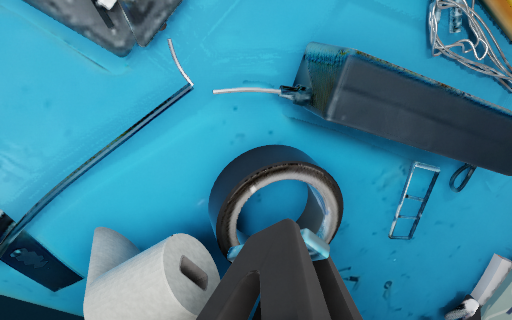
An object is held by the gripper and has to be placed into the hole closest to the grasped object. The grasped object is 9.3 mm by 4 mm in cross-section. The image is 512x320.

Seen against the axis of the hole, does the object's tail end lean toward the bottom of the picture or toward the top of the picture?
down

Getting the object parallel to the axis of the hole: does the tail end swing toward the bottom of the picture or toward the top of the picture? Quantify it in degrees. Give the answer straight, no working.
up, 8.8 degrees

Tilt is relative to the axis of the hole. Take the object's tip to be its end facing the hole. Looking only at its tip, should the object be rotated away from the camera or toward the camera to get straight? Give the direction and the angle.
Toward the camera, 21.6°

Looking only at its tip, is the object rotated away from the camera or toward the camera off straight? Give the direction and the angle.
Away from the camera, 21.6°

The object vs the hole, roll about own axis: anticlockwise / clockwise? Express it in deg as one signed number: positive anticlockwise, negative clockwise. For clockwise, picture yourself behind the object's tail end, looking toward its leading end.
3.2

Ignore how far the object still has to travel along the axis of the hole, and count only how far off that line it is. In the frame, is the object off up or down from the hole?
down

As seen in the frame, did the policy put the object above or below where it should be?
Below

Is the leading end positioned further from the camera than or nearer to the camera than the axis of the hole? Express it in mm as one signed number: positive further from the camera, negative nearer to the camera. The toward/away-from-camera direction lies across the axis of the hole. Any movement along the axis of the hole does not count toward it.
-0.4

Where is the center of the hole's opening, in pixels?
(194, 273)

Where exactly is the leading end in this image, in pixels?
(238, 260)

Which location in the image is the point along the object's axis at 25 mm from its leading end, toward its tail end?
(305, 246)

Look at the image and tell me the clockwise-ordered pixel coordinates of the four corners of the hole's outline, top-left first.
(182, 254), (207, 275), (205, 291), (179, 270)

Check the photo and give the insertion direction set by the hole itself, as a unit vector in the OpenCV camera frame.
[-0.81, 0.48, 0.35]

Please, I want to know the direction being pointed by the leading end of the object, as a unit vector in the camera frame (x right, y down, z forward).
[-0.66, 0.30, 0.68]

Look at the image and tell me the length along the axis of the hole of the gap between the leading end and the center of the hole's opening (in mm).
15.5 mm

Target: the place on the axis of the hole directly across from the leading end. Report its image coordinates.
(235, 252)

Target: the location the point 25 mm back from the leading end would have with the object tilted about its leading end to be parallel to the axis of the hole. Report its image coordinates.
(315, 222)
